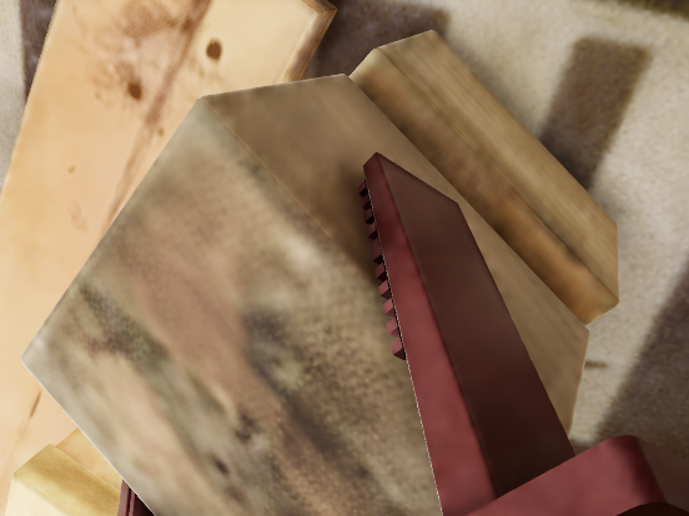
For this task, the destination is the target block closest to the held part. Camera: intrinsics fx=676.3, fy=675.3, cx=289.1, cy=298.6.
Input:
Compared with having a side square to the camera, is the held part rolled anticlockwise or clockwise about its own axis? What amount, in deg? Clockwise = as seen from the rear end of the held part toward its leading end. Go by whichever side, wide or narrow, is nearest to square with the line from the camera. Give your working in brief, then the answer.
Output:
Across its leading end, its midline runs from (251, 185) to (465, 417)
Square to the camera, that would run from (250, 186) to (466, 417)
So it's rolled about 1° clockwise
Final answer: 1° clockwise
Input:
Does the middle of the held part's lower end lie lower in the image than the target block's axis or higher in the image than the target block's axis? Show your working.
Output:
Leading end at (356, 299), target block at (379, 278)
Gap along the axis ≈ 5.4 mm
Pushed straight on, it lands at (363, 291)
Its miss has a component of 15.8 px toward the bottom of the picture
Scale that way ≈ 3.3 px/mm
Offset = 15.8 / 3.3 = 4.8 mm
Final answer: Lower
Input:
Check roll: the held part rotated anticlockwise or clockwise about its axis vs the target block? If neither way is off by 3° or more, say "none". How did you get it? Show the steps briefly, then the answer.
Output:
Across its leading end, its midline runs from (251, 185) to (465, 417)
Matched to the target block, that would run from (253, 182) to (462, 419)
So it's rolled about 1° anticlockwise
Final answer: none
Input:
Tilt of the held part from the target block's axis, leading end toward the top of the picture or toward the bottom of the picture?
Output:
Down
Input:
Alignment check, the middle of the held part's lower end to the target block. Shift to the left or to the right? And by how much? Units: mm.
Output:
4.3 mm right
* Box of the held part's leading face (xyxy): [177, 70, 593, 483]
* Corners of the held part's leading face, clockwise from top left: (345, 70), (593, 332), (366, 483), (177, 274)
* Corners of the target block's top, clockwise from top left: (375, 44), (622, 305), (381, 458), (189, 258)
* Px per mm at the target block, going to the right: 3.6
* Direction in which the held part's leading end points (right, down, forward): [0.45, -0.34, 0.83]
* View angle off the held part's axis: 30°
